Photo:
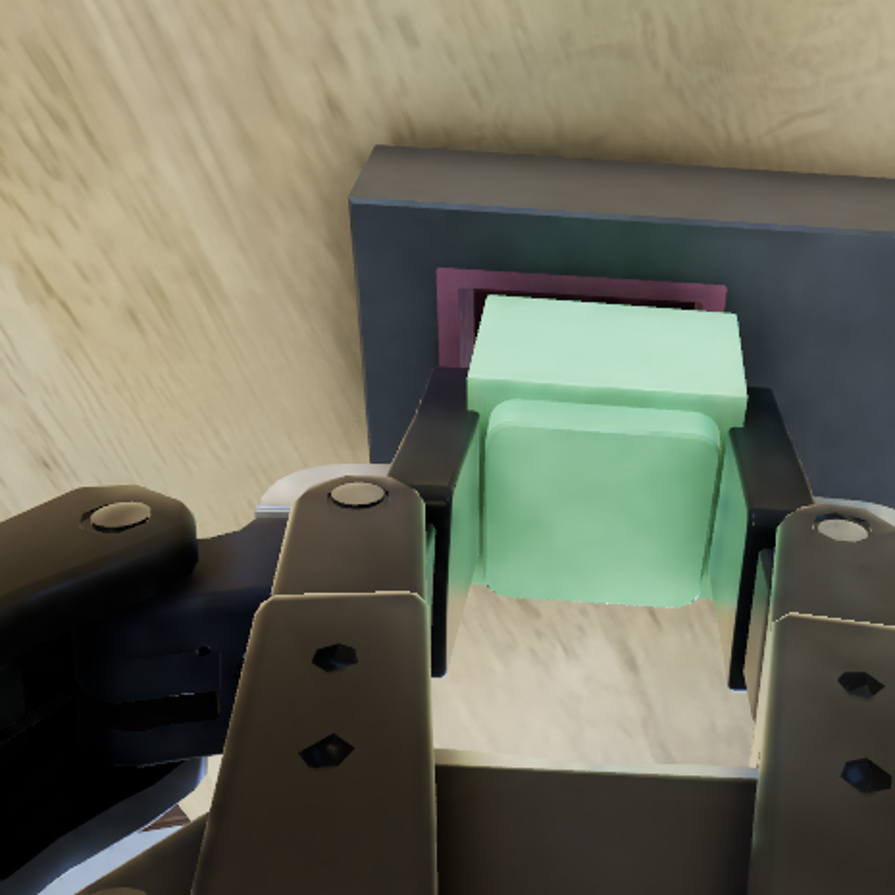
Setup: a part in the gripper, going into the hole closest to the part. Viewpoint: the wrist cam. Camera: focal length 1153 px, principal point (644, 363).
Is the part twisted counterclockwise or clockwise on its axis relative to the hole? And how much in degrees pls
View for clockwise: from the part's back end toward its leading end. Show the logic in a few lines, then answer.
Across its leading end, its midline runs from (485, 397) to (721, 414)
Matched to the hole, that would run from (485, 399) to (722, 412)
So it's rolled about 1° clockwise
So: 1° clockwise
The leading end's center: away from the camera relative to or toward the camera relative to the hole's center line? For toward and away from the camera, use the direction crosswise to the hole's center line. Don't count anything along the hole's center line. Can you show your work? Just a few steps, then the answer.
Leading end at (604, 405), hole at (577, 395)
Gap along the axis ≈ 6.5 mm
Pushed straight in, it lands at (605, 378)
Its miss has a component of 19.3 px toward the camera
Scale that way ≈ 5.93 px/mm
Offset = 19.3 / 5.93 = 3.3 mm
So: Toward
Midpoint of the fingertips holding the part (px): (601, 450)
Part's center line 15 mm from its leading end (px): (600, 475)
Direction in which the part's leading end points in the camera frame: [0.00, -0.54, 0.84]
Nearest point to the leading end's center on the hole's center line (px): (574, 423)
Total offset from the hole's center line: 5.0 mm
